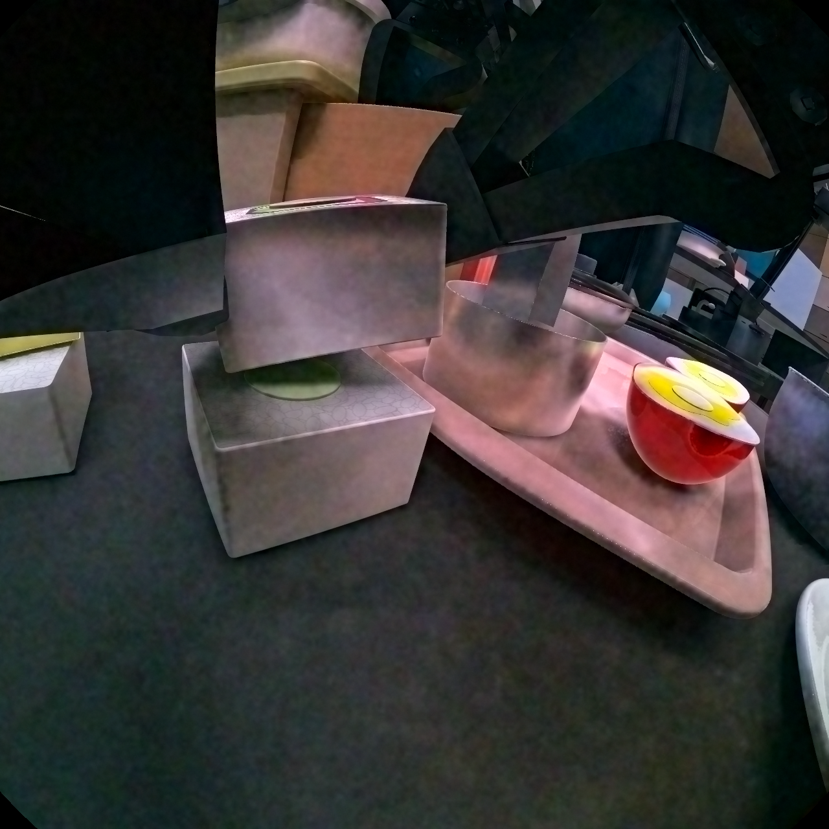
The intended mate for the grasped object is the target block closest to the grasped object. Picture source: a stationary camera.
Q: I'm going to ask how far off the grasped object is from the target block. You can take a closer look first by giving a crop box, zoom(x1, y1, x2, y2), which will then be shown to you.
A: zoom(20, 160, 420, 560)
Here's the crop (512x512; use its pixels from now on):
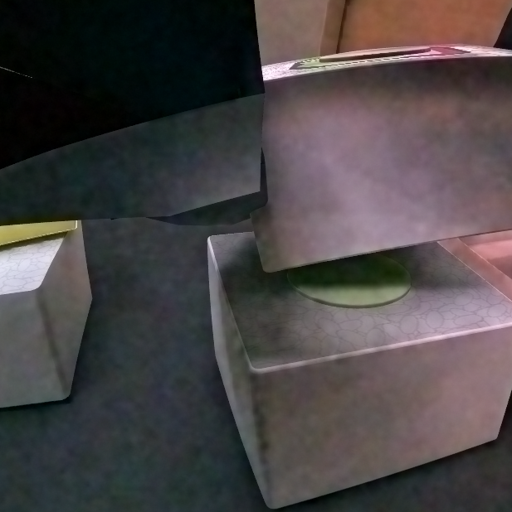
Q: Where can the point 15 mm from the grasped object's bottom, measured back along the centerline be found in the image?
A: [378, 109]
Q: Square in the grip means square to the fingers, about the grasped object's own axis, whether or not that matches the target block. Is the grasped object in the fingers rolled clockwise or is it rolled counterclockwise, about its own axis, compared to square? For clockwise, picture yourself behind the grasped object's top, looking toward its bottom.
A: Clockwise
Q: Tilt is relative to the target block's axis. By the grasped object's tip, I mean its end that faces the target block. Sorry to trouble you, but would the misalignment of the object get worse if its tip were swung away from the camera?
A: Yes
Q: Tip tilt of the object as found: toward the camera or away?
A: As found, the tip is tilted 3° away from the camera.
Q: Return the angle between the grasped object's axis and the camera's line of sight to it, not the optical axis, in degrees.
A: 70
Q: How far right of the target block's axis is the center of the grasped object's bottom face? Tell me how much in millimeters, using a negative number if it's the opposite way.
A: 3.6
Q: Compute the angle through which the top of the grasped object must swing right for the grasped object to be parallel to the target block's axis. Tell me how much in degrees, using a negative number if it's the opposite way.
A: 13
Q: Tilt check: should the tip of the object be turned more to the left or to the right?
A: left
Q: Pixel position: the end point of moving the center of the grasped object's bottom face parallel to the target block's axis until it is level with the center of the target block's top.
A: [381, 239]
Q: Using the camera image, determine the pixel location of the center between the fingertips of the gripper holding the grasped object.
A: [373, 137]
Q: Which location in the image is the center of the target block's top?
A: [354, 268]
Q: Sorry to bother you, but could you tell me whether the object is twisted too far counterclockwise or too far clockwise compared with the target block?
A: Clockwise
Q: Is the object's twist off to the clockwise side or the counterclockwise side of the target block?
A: clockwise
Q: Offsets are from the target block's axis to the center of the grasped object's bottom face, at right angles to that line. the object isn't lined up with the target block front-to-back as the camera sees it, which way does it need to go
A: forward, toward the camera
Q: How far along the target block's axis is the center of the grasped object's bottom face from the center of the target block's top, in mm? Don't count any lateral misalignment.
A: 6.5 mm
